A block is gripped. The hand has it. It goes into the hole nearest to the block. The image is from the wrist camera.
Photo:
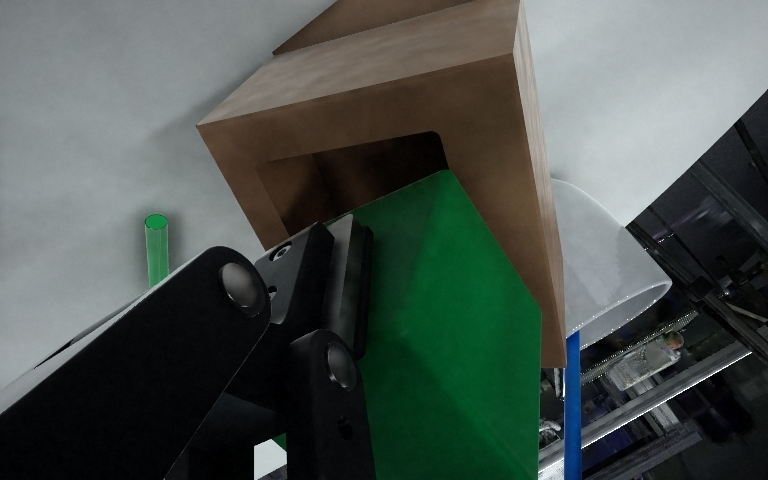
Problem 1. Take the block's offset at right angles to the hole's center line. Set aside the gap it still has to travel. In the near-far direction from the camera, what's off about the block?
It's too far from the camera.
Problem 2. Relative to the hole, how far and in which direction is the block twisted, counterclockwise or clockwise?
It's twisted 17° counterclockwise.
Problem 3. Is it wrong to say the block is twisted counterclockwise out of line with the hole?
No
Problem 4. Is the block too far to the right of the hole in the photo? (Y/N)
Y
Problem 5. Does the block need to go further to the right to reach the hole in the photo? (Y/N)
N
